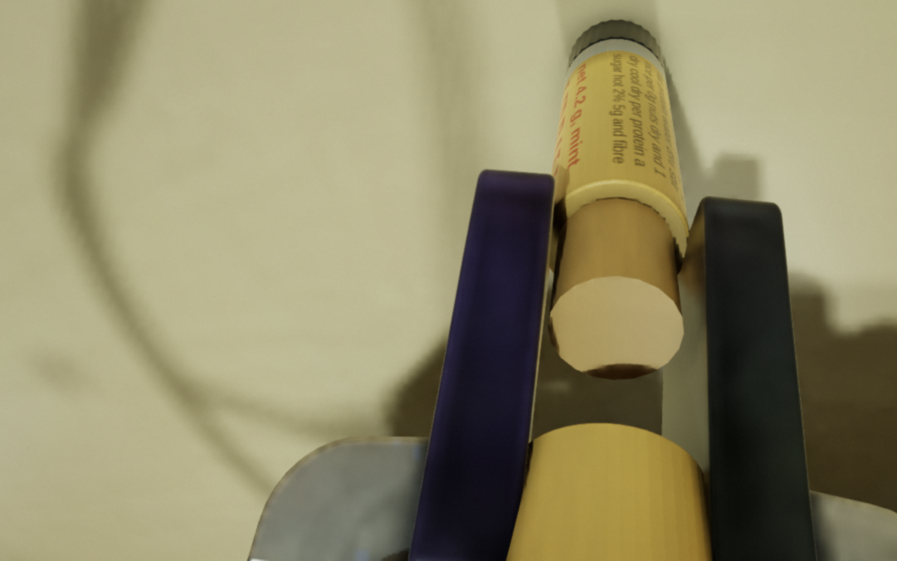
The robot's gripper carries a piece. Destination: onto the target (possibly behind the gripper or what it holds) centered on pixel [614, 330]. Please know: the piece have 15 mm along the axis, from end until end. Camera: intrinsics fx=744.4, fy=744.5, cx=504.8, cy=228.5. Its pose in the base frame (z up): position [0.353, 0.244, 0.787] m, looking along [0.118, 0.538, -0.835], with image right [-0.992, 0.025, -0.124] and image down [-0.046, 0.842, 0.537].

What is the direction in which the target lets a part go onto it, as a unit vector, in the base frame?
[0.00, 0.00, -1.00]
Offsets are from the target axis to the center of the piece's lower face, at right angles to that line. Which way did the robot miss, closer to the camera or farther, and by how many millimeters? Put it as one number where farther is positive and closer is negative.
+6.5 mm
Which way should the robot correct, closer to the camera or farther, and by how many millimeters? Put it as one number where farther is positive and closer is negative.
-6.5 mm
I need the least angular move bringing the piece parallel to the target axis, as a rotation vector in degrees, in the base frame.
[3, 0, 0]
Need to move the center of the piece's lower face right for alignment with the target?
Yes
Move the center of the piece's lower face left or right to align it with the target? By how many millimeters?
0.6 mm right
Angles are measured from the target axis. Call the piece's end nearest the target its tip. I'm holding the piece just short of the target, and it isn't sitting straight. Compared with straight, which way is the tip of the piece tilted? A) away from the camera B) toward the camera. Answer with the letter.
B
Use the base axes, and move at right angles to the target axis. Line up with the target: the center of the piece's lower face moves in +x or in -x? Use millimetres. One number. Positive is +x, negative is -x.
-0.3
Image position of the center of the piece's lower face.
x=606, y=483
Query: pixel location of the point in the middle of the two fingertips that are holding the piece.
x=614, y=244
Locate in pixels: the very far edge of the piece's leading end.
x=606, y=539
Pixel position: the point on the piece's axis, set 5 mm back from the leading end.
x=605, y=542
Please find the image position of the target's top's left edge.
x=547, y=328
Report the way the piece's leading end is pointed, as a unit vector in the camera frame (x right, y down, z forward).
[0.13, -0.58, 0.80]
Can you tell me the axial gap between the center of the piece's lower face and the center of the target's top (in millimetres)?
11.0
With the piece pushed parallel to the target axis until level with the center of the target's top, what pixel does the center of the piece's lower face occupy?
x=607, y=384
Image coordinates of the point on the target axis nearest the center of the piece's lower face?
x=614, y=426
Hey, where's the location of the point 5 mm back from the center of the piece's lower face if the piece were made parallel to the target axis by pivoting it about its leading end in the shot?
x=605, y=539
